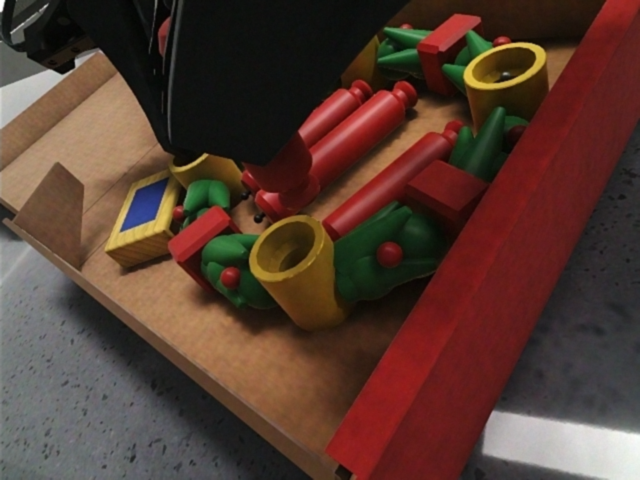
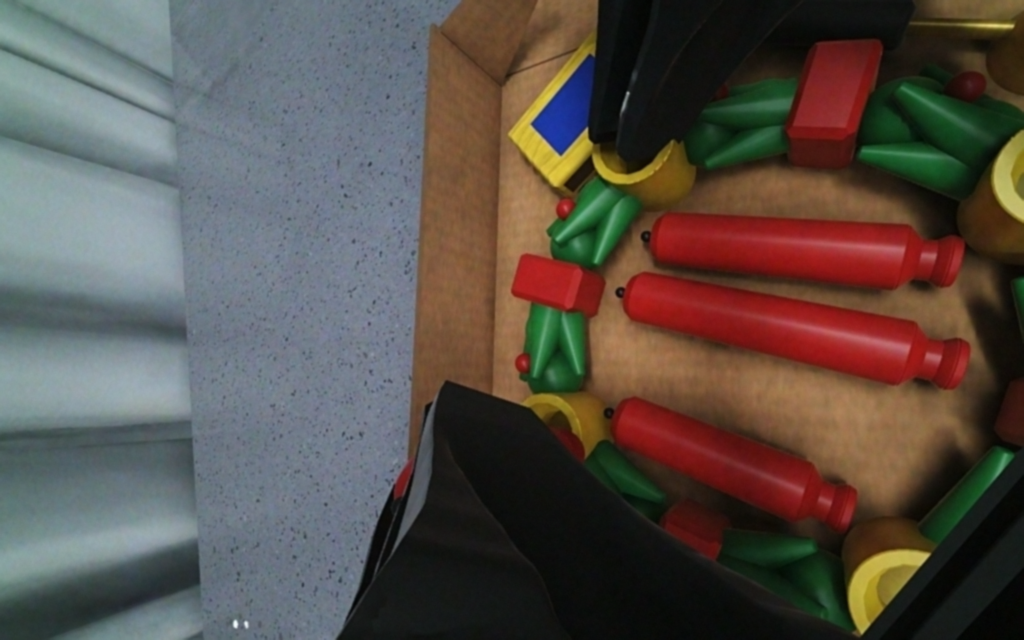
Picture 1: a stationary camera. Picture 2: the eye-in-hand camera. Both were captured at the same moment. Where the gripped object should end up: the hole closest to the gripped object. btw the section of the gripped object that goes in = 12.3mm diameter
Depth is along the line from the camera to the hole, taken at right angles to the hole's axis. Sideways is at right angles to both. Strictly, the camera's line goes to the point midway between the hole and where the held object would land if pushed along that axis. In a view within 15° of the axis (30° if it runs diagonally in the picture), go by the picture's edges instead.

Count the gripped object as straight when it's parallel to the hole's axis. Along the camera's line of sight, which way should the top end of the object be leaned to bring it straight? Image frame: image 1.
Away from the camera
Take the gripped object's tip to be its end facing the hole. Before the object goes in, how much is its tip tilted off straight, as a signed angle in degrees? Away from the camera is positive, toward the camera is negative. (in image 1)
+3°
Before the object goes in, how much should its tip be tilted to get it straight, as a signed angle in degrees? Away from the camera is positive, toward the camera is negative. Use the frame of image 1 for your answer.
-3°
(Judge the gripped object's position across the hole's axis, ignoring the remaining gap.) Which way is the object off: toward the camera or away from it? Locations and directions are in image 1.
Away from the camera, 3.1 mm.
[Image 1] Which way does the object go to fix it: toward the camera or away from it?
Toward the camera, 3.1 mm.
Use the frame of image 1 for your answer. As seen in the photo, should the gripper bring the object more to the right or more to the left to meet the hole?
It should bring it more to the left.
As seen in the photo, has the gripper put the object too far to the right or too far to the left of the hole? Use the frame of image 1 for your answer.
It has put it too far to the right.
